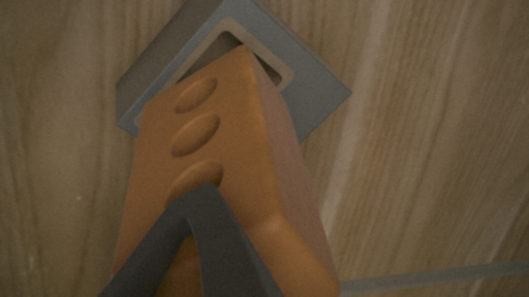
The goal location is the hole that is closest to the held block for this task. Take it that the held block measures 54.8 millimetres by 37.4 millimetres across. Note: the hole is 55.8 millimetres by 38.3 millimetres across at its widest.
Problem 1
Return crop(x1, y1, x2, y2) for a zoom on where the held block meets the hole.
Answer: crop(80, 0, 350, 270)
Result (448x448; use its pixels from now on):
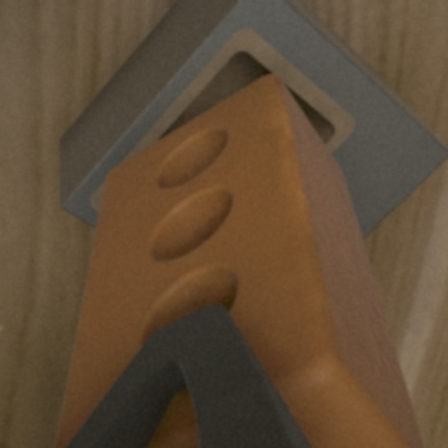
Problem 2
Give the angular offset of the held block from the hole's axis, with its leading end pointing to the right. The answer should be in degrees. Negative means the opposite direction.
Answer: 8
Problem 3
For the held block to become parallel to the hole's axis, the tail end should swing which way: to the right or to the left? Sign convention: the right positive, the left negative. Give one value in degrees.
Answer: 8
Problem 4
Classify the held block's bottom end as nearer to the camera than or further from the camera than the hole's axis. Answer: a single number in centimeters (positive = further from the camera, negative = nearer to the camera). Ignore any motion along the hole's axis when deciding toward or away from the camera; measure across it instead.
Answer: -0.06
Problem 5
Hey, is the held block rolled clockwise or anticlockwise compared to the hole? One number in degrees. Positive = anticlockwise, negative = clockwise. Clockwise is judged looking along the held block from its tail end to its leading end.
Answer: -14
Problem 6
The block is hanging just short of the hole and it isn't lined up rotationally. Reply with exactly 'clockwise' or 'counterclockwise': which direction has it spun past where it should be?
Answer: clockwise
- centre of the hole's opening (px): (224, 163)
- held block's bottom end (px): (226, 171)
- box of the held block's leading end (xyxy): [106, 68, 341, 260]
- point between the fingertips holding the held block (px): (251, 391)
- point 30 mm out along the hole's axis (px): (244, 218)
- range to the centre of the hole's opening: 22.6 cm
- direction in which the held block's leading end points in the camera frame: [-0.11, -0.57, 0.81]
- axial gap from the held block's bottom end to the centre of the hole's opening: 0.55 cm
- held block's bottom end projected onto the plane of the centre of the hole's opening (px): (222, 161)
